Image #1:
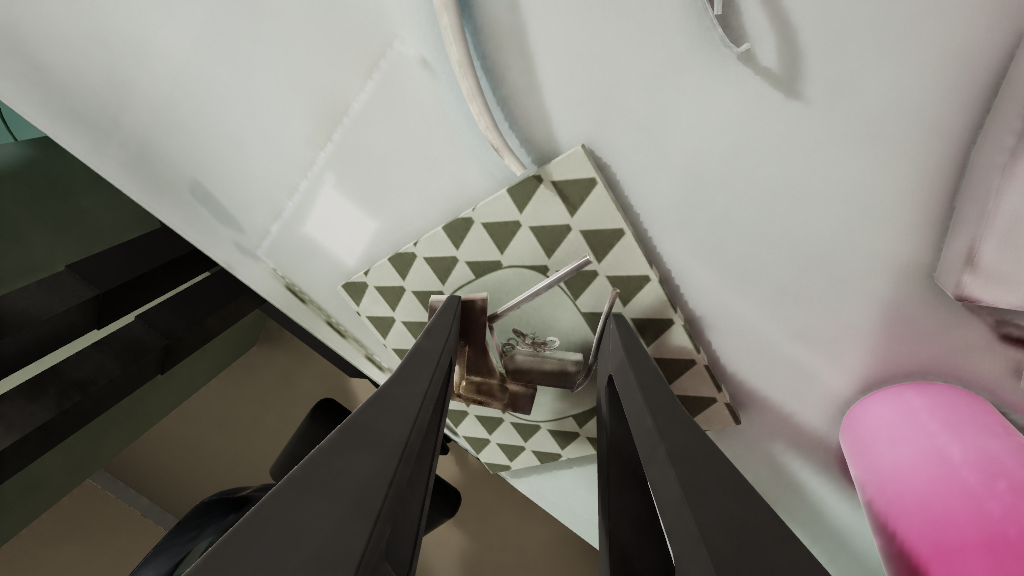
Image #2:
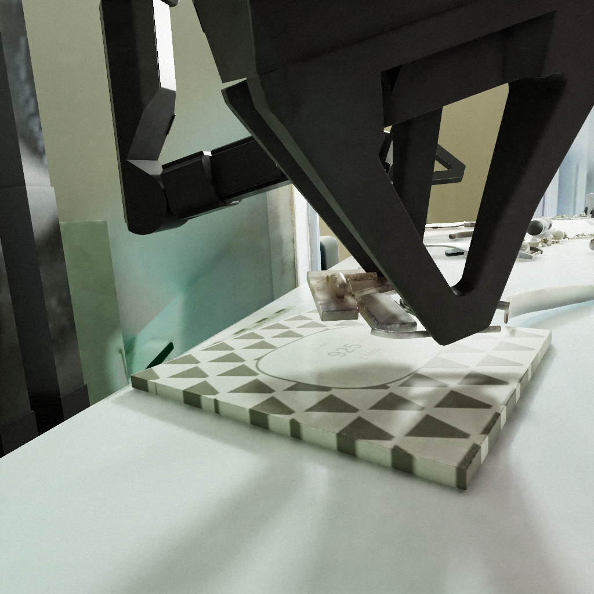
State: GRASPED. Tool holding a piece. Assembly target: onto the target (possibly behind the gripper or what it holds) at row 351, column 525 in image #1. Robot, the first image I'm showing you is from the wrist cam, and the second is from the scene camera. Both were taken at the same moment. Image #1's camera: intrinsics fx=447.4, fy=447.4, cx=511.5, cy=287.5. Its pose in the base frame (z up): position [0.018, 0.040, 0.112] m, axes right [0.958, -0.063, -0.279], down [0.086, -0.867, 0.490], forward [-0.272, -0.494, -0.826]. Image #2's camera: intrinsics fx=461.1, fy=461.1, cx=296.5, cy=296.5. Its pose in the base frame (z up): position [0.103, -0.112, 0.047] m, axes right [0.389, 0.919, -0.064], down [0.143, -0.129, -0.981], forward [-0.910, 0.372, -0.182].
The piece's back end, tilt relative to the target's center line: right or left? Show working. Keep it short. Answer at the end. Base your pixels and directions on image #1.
Leading end at (513, 342)
10 mm back along its center line: (511, 366)
If it were straight, that would be at (502, 365)
The difference has a component of 8.9 px right
At about 3.91 px/mm, that's 8.9 / 3.91 = 2.3 mm
Its back end leans asin(2.3 / 10) = 13° that way, so its leading end points left
Final answer: Right

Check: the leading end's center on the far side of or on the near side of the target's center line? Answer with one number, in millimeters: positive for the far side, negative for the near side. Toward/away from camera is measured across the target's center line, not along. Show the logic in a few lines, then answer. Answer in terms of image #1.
Image #1: leading end at (513, 342), target at (525, 351)
Image #2: leading end at (390, 303), target at (353, 351)
Let g be the gap along the axis, d the offset away from image #1's camera, and s the offset to the right in image #1
s ≈ -4.2 mm
In image #1 it looks -1.0 mm out along the axis: 0.65 g + 0.76 d + 0.02 s = -1.0
In image #2 it looks 14.1 mm out along the axis: 0.95 g - 0.04 d - 0.3 s = 14.1
Solving: g = 13.0 mm, d = -12.3 mm
Final answer: -12.3

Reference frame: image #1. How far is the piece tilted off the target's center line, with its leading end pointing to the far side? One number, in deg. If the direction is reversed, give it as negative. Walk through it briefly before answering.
Leading end at (513, 342)
10 mm back along its center line: (511, 366)
If it were straight, that would be at (502, 365)
The difference has a component of 2.4 px to the near side
At about 2.87 px/mm, that's 2.4 / 2.87 = 0.8 mm
Its back end leans asin(0.8 / 10) = 5° that way, so its leading end points to the far side
Final answer: 5
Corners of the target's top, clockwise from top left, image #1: (335, 287), (585, 138), (742, 424), (489, 476)
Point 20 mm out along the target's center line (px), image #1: (506, 395)
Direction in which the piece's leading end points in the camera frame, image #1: [0.04, -0.50, 0.86]
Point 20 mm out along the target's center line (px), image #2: (350, 285)
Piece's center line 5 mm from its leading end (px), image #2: (392, 288)
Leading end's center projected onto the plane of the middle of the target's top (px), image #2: (391, 344)
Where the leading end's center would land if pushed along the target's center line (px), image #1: (525, 317)
